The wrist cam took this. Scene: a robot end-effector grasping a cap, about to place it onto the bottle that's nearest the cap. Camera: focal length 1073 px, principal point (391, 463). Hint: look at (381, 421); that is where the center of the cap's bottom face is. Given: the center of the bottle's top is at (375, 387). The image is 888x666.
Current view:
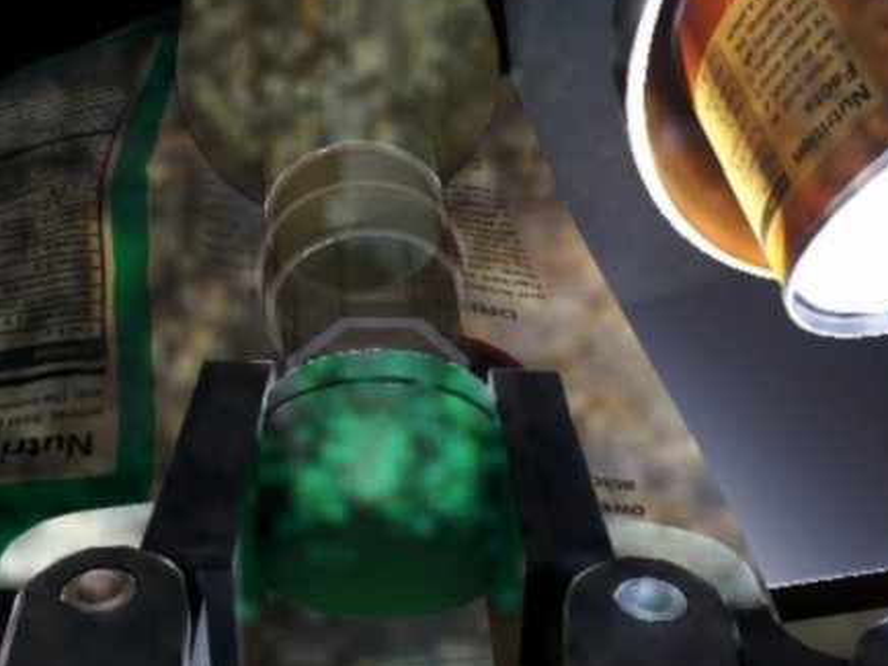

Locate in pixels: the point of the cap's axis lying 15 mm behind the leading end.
(378, 549)
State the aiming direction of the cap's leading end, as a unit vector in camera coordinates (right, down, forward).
[0.01, -0.85, 0.52]
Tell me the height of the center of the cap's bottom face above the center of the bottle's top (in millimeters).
5.1 mm
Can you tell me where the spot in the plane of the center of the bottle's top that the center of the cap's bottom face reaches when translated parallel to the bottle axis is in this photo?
(377, 387)
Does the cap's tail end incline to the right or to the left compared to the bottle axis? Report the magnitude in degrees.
Left, 7 deg
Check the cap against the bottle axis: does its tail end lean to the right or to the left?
Left
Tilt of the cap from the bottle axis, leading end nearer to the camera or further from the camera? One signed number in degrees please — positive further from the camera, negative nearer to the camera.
-11
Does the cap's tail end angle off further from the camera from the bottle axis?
Yes
